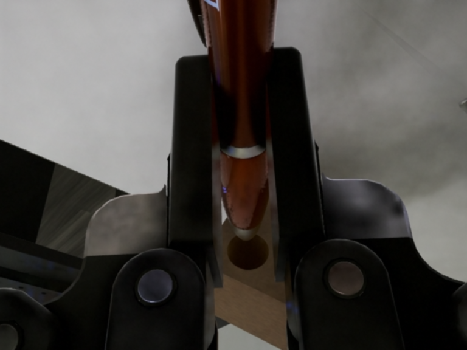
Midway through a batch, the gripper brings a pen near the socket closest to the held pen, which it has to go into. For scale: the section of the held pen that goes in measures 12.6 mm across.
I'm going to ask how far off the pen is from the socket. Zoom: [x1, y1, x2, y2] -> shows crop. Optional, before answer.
[110, 120, 340, 350]
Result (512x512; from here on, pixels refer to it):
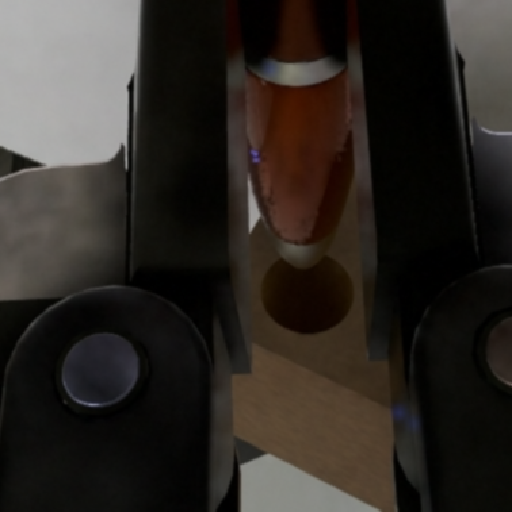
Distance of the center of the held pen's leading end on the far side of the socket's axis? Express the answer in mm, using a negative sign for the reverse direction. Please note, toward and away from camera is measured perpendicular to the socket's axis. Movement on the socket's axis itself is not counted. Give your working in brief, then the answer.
Leading end at (303,257), socket at (307,291)
Gap along the axis ≈ 17.2 mm
Pushed straight in, it lands at (302,314)
Its miss has a component of 23.3 px closer to the camera
Scale that way ≈ 5.93 px/mm
Offset = 23.3 / 5.93 = 3.9 mm
Answer: -3.9
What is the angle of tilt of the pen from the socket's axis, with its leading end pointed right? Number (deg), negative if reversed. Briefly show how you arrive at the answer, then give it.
Leading end at (303,257)
50 mm back along its center line: (294,52)
If it were straight, that would be at (305,5)
The difference has a component of 9.9 px left
At about 10.14 px/mm, that's 9.9 / 10.14 = 1.0 mm
Its tail end leans asin(1.0 / 50) = 1° that way, so its leading end points right
Answer: 1
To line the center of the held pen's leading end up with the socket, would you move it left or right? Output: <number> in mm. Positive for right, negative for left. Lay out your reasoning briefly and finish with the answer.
Leading end at (303,257), socket at (307,291)
Gap along the axis ≈ 17.2 mm
Pushed straight in, it lands at (302,314)
Its miss has a component of 4.5 px left
Scale that way ≈ 6.63 px/mm
Offset = 4.5 / 6.63 = 0.7 mm
Answer: 0.7
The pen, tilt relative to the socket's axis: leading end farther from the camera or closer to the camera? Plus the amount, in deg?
Farther, 7 degrees
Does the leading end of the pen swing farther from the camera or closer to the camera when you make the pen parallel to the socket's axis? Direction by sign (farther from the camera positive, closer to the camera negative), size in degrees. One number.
-7
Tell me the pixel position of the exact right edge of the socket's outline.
(354,292)
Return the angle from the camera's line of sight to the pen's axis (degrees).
23 degrees
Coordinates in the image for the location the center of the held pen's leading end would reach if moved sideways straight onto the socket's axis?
(308,232)
